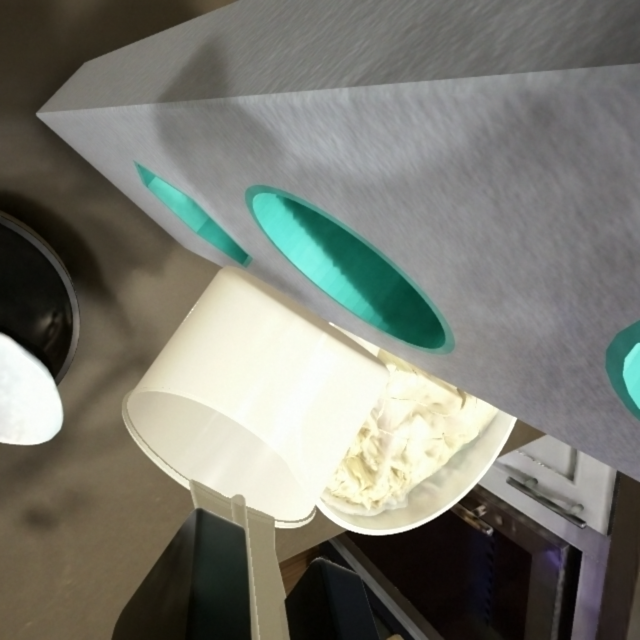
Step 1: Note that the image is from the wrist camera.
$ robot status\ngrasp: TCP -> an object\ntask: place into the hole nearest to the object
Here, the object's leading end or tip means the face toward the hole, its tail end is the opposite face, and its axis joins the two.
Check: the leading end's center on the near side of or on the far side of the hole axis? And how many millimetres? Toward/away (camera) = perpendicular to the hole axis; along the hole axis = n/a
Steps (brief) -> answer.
Leading end at (311, 315), hole at (345, 276)
Gap along the axis ≈ 8.6 mm
Pushed straight in, it lands at (334, 285)
Its miss has a component of 13.8 px to the far side
Scale that way ≈ 1.1 px/mm
Offset = 13.8 / 1.1 = 12.5 mm
Answer: 12.5 mm to the far side

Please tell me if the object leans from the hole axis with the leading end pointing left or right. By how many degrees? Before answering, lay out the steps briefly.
Leading end at (311, 315)
30 mm back along its center line: (238, 426)
If it were straight, that would be at (225, 424)
The difference has a component of 11.5 px right
At about 4.55 px/mm, that's 11.5 / 4.55 = 2.5 mm
Its tail end leans asin(2.5 / 30) = 5° that way, so its leading end points left
Answer: 5 deg left

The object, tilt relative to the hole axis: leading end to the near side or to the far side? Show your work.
If it were straight, the object would be seen about 82° from end-on
It's seen about 93° from end-on
Its tail end leans 93 - 82 = 11° to the far side, so its leading end points to the near side
Answer: Near side
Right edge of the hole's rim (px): (436, 348)
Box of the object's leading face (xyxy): [226, 262, 393, 370]
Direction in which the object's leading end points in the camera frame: [0.55, -0.84, -0.05]
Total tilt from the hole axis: 12 deg
